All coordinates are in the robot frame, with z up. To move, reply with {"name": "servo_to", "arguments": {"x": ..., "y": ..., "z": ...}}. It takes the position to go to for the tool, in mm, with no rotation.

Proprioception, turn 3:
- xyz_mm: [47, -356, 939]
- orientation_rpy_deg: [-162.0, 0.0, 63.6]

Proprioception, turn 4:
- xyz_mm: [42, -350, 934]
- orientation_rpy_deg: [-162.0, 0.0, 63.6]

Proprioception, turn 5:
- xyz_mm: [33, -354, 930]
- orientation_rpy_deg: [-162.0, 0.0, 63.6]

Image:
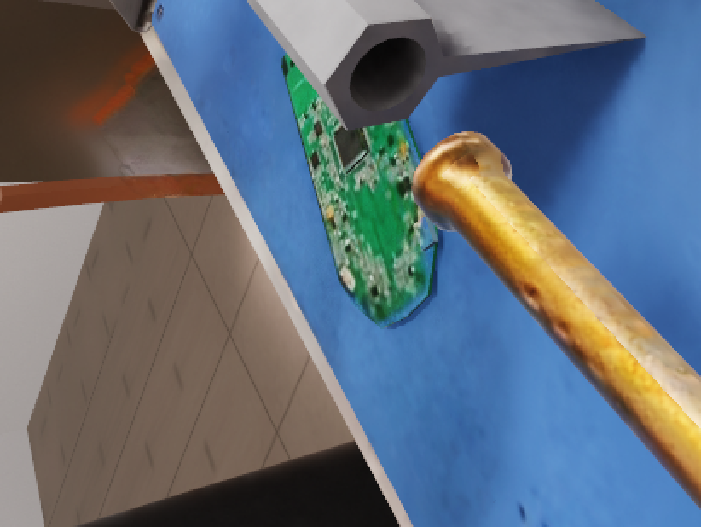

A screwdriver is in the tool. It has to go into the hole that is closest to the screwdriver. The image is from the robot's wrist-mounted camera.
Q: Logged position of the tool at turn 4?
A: [42, -350, 934]
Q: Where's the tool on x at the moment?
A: 33 mm
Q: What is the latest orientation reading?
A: [-162.0, 0.0, 63.6]
